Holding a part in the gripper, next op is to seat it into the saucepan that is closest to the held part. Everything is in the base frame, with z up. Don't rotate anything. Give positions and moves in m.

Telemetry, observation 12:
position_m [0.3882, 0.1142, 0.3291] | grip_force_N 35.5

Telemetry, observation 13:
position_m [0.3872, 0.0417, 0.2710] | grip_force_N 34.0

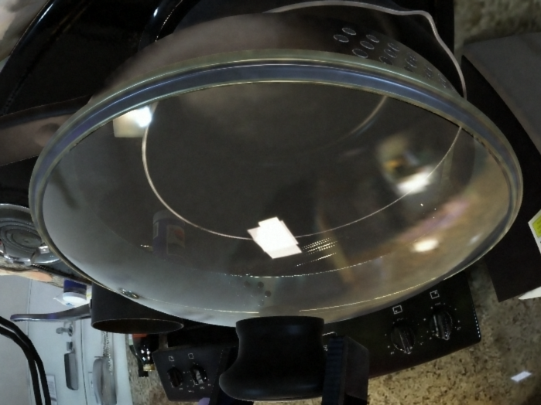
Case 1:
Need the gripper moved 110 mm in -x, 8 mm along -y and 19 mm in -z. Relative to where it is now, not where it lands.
[-0.1100, -0.0080, -0.0190]
